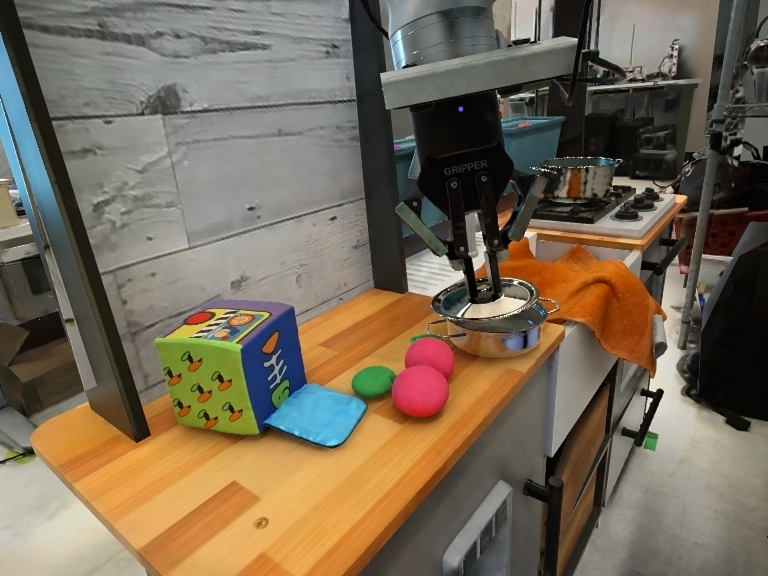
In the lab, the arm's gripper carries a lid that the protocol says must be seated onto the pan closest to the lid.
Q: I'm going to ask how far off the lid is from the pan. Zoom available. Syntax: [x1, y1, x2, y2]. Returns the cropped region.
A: [400, 190, 630, 420]
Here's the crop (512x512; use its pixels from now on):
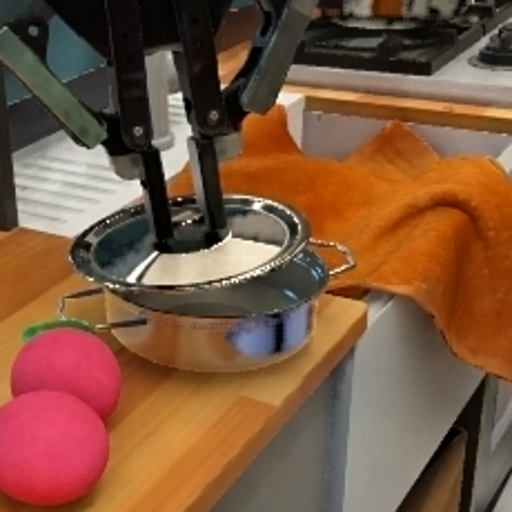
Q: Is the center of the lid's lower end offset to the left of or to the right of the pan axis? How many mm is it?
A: left, 9.3 mm
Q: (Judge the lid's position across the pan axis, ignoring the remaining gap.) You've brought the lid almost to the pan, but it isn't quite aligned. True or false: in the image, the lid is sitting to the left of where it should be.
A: True
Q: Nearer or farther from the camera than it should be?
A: nearer
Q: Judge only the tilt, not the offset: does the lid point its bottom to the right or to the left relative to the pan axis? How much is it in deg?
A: right, 7°
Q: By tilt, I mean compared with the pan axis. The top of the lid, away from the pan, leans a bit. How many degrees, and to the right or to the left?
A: 7° to the left
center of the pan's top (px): (209, 266)
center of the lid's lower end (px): (187, 243)
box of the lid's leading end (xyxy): [71, 198, 310, 297]
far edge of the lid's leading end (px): (189, 200)
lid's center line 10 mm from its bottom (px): (184, 221)
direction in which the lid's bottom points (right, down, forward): [0.19, 0.92, 0.35]
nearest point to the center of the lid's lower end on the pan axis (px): (210, 228)
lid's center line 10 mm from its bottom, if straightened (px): (187, 221)
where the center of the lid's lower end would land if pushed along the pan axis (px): (187, 282)
